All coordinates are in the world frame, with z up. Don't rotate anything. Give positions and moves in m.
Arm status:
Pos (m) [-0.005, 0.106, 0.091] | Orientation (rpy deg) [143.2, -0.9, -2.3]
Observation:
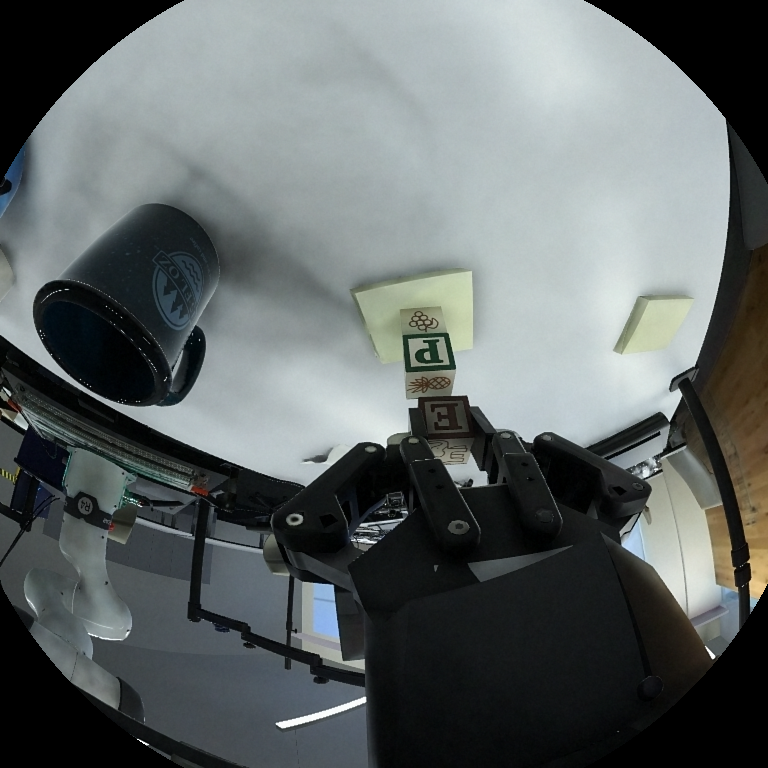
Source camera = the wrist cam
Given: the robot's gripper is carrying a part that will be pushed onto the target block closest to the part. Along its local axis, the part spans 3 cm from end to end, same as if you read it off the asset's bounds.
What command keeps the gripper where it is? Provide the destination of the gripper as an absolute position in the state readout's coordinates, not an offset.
[-0.005, 0.106, 0.091]

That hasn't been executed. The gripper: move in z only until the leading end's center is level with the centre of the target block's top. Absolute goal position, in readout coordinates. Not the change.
[-0.005, 0.106, 0.079]
